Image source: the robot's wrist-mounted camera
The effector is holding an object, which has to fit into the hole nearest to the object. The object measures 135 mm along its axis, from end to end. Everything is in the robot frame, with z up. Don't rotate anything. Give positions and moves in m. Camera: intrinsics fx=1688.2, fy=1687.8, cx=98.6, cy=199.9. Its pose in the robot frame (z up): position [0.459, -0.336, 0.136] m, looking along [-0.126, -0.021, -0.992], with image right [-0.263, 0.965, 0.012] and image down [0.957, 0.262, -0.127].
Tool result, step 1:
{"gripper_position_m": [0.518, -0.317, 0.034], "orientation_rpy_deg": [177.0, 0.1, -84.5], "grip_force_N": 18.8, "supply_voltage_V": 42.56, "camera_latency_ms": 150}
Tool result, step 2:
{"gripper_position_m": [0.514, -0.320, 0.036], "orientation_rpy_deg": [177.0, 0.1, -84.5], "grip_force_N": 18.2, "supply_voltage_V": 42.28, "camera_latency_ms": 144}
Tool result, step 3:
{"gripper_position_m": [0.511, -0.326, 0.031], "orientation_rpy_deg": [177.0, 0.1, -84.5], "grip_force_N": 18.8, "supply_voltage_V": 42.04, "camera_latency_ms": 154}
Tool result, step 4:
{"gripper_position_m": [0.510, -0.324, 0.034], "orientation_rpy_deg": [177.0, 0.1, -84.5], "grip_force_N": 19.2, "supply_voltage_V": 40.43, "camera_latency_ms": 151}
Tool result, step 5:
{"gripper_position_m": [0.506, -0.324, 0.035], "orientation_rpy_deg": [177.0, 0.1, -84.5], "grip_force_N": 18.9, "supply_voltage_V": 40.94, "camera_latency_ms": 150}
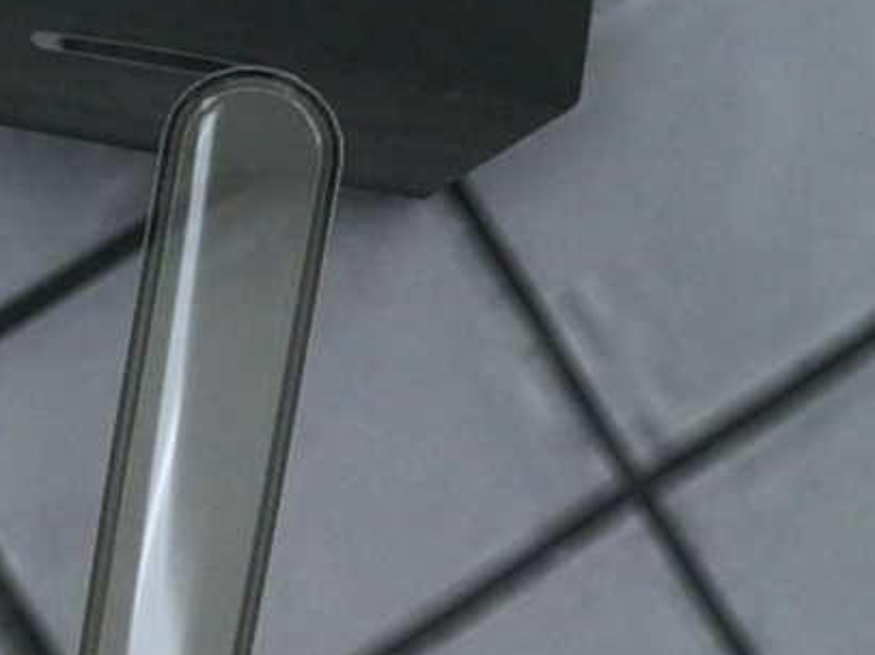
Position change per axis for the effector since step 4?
[-0.004, 0.000, 0.001]
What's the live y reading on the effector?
-0.324 m
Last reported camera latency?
150 ms
